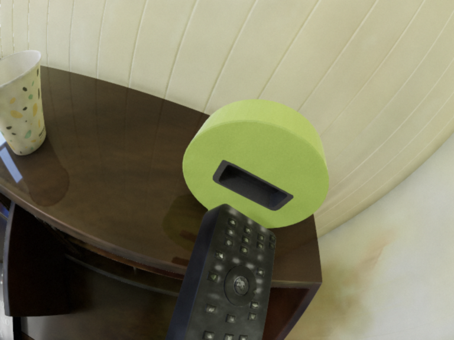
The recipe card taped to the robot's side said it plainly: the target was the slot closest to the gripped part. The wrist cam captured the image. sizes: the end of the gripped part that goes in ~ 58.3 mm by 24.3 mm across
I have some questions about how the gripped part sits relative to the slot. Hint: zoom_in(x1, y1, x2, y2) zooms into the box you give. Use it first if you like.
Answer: zoom_in(110, 90, 360, 340)
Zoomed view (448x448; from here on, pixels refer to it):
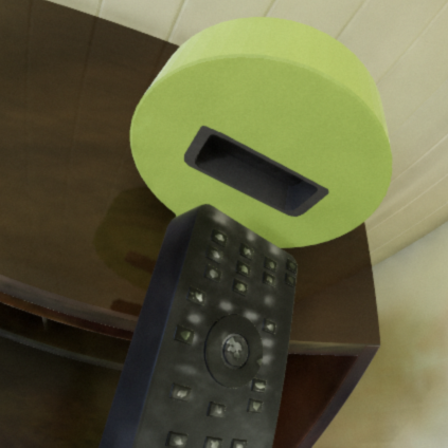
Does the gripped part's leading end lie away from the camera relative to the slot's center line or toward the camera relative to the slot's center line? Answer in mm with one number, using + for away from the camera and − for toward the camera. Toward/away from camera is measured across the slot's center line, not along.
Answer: 1.0
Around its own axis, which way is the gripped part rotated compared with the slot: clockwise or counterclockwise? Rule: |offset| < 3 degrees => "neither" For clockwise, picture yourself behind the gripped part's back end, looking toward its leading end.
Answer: clockwise
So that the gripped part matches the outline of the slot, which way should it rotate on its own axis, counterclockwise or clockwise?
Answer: counterclockwise
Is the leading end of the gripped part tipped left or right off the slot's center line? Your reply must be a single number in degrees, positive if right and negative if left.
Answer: -3
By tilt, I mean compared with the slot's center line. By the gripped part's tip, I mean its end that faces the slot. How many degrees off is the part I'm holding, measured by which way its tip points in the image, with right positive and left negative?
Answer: -3°
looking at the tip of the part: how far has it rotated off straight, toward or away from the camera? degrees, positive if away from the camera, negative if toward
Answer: -3°
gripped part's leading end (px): (237, 238)
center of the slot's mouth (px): (255, 176)
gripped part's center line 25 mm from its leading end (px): (226, 292)
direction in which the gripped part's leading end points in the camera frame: [0.20, -0.71, 0.67]
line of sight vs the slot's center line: 48 degrees
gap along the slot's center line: 36.4 mm
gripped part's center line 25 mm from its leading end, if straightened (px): (223, 290)
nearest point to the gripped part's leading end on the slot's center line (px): (240, 237)
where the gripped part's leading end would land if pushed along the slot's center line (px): (252, 177)
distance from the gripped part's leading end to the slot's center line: 1.6 mm
